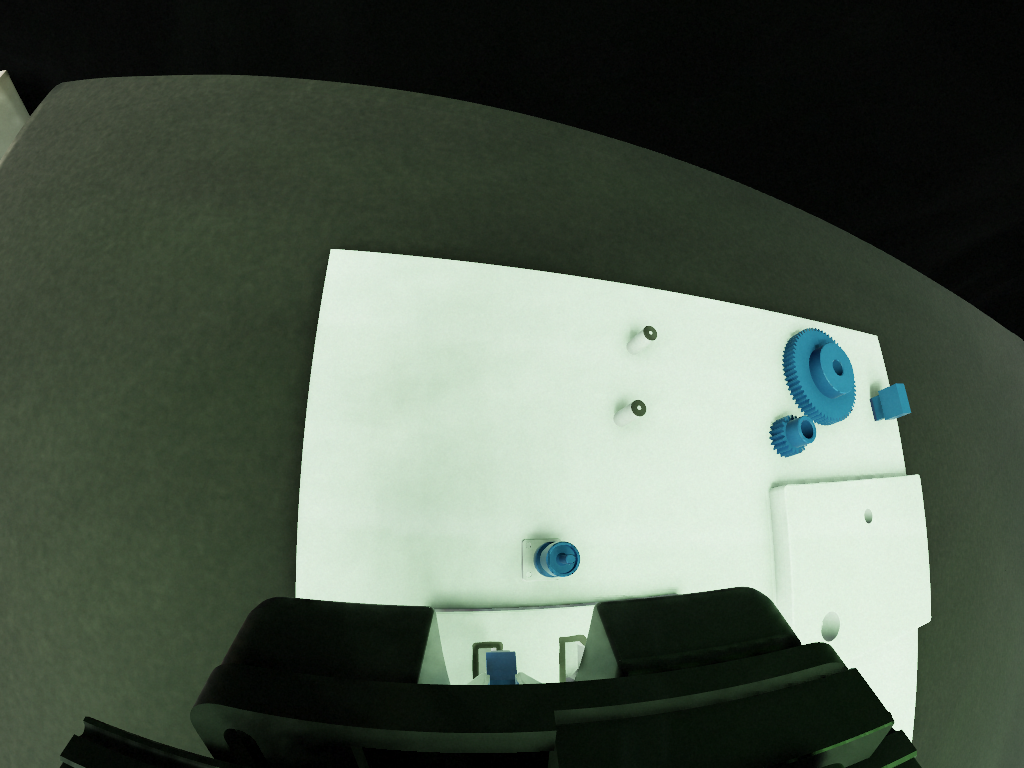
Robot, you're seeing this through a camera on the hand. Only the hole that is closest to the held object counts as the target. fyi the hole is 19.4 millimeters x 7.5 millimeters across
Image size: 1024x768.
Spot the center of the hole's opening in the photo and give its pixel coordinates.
[488, 671]
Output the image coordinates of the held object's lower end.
[501, 675]
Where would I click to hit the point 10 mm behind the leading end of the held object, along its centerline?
[501, 682]
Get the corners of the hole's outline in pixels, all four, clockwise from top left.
[478, 648], [497, 647], [497, 693], [478, 694]
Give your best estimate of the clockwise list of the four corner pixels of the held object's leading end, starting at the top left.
[490, 650], [509, 650], [511, 699], [492, 700]
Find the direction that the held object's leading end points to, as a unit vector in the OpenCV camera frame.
[-0.04, 0.33, 0.94]
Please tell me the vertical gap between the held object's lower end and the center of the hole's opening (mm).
24.1
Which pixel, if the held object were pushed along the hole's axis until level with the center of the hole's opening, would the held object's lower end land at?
[486, 662]
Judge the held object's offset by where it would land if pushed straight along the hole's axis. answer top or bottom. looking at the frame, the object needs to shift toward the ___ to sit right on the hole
bottom
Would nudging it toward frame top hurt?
Yes
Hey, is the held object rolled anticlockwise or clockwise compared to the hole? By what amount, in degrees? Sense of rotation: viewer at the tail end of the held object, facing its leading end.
1° anticlockwise
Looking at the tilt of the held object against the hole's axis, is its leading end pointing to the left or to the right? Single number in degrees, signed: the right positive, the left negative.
12
